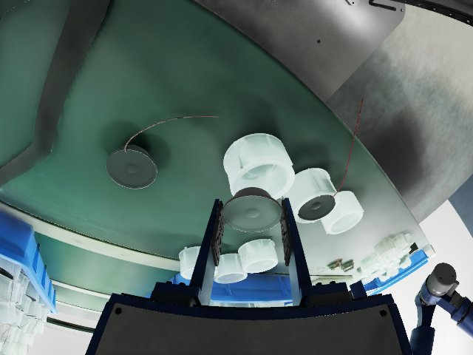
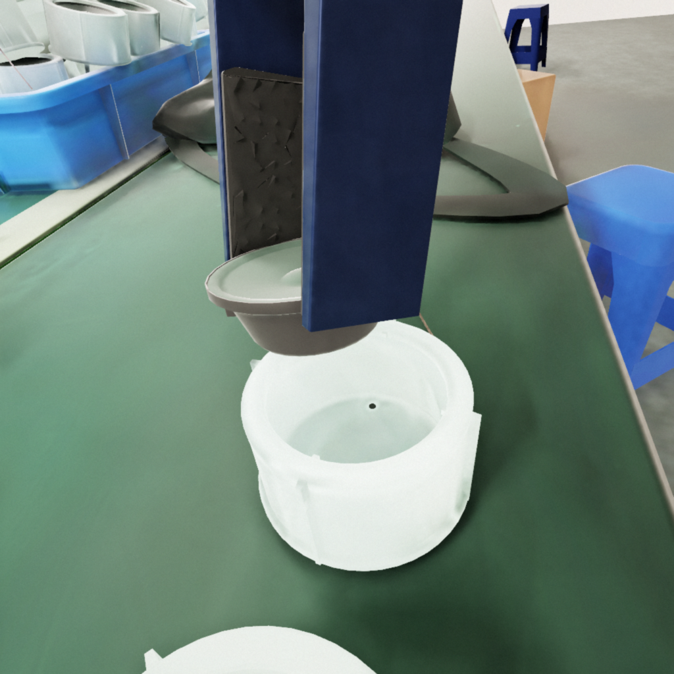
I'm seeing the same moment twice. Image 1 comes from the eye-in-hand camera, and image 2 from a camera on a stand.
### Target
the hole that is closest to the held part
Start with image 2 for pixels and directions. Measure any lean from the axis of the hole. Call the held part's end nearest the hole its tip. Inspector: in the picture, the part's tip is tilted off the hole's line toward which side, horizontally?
Right
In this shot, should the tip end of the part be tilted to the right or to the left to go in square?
It should be tilted to the left.
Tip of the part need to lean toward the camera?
No
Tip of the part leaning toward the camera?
Yes
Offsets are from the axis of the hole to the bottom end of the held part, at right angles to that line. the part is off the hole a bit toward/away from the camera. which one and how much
away, 11.2 mm
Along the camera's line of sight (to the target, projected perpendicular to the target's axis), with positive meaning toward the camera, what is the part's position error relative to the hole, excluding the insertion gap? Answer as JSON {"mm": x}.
{"mm": -11.2}
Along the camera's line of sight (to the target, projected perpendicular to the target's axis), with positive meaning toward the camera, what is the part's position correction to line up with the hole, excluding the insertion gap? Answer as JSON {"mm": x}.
{"mm": 11.2}
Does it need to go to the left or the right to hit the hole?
right
